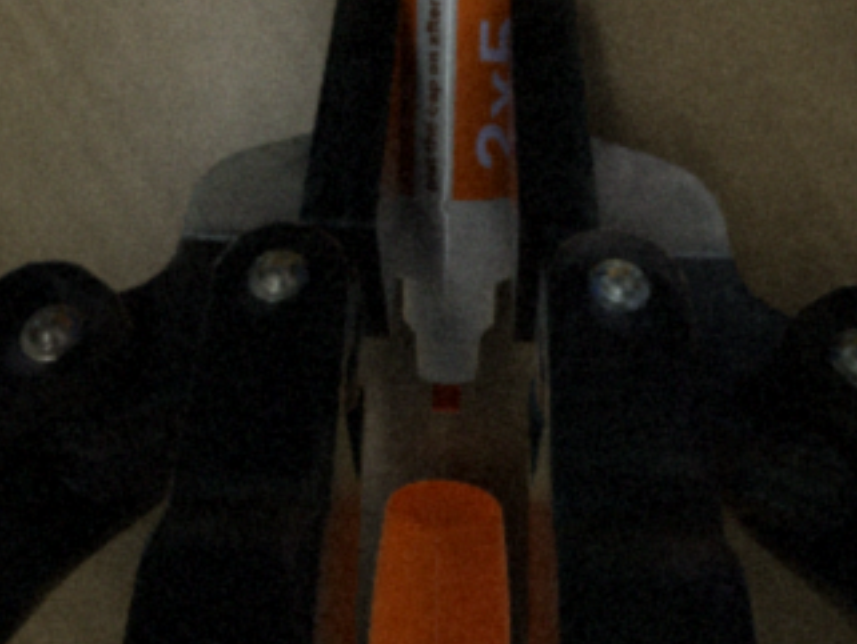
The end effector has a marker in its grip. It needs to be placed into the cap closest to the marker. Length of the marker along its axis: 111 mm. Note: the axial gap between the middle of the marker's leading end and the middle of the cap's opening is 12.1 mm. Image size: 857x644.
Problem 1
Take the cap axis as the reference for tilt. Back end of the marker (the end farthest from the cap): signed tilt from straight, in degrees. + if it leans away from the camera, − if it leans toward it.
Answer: -2°
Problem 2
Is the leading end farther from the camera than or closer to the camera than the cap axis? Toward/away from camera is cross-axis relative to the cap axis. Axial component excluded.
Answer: closer
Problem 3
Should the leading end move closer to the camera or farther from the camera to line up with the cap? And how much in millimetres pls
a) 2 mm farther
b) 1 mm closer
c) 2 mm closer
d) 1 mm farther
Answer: a
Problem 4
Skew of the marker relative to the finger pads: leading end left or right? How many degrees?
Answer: left, 1°
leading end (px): (445, 416)
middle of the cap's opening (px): (444, 504)
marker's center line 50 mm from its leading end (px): (456, 24)
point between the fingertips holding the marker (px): (455, 32)
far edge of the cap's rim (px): (444, 482)
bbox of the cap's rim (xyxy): [395, 482, 494, 528]
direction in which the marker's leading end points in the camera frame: [-0.02, 1.00, 0.05]
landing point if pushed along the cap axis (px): (442, 511)
